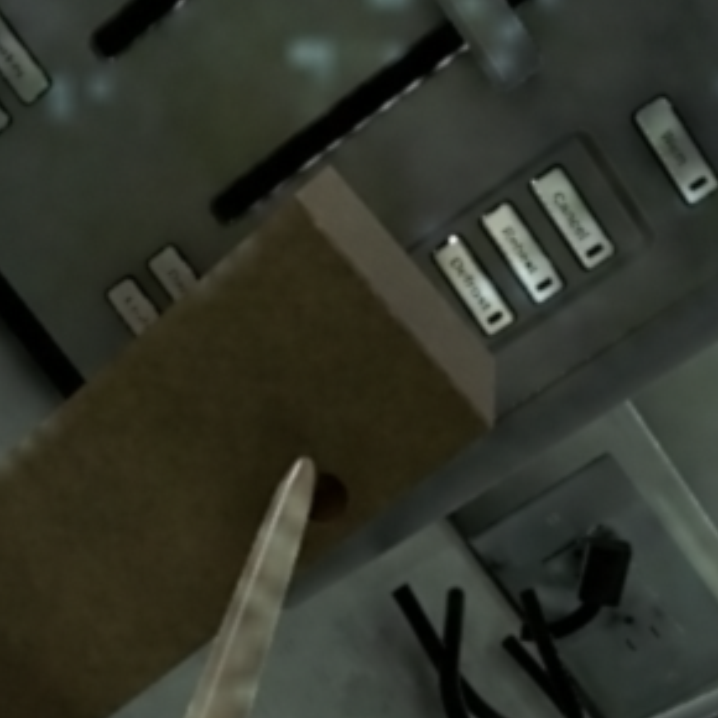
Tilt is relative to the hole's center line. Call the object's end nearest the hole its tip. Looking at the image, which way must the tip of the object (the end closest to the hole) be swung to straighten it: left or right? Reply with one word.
right
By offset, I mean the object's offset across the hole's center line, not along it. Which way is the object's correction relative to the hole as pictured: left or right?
Right
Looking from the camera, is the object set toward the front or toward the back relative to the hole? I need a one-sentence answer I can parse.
It is set toward the front.
